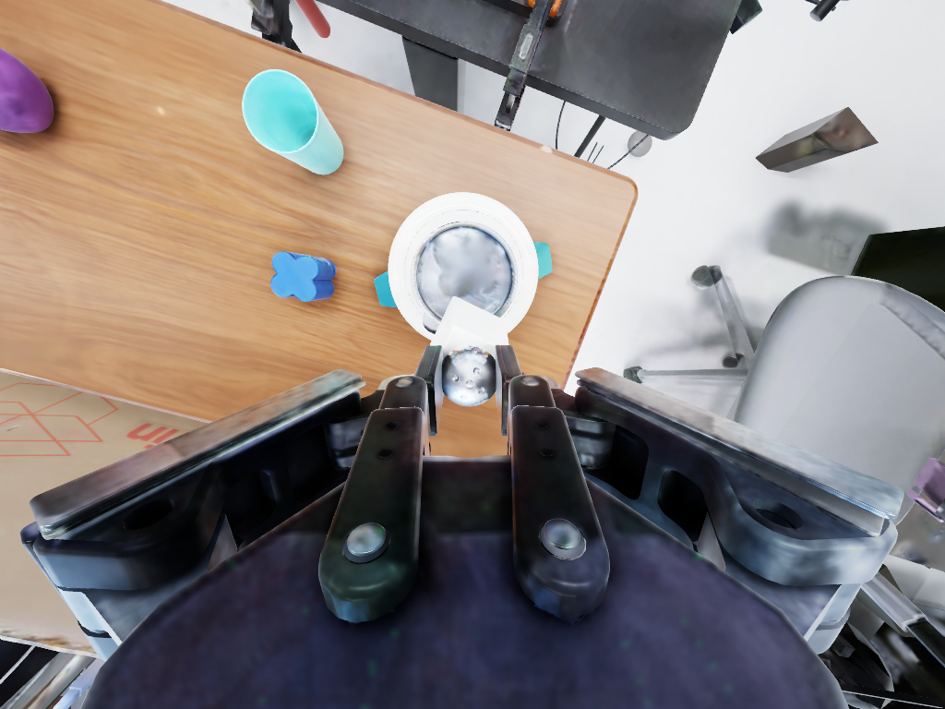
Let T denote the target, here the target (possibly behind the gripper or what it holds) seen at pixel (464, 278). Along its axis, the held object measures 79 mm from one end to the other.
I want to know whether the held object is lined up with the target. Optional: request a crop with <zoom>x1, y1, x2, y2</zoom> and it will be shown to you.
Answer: <zoom>320, 150, 630, 460</zoom>
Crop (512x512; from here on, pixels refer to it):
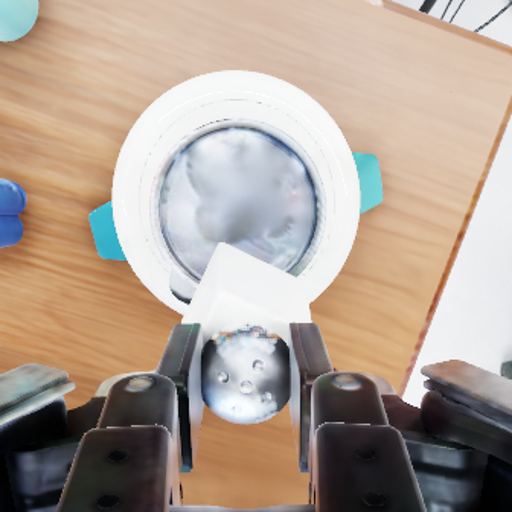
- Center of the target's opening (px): (238, 212)
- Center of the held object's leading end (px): (242, 302)
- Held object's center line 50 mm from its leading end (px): (244, 350)
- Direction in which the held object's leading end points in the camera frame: [-0.02, -0.33, 0.94]
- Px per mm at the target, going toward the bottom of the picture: 2.8
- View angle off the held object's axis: 16°
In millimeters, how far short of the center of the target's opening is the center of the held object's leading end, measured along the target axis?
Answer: Hard to tell when looking along the axis: about 0 to 6 mm. A look from the side would settle it.
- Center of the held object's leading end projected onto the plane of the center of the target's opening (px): (242, 301)
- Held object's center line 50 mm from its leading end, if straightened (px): (247, 331)
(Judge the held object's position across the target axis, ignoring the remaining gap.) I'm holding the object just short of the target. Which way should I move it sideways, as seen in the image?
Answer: Left.
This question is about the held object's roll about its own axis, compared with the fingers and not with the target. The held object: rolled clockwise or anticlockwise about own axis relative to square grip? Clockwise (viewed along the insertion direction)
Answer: Clockwise
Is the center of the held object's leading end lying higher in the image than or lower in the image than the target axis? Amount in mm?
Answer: Lower, 32.8 mm
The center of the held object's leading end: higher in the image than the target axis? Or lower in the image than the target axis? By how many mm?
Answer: Lower, 32.8 mm
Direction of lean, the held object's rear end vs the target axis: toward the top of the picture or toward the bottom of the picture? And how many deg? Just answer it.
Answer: Down, 7°
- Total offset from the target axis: 32.8 mm
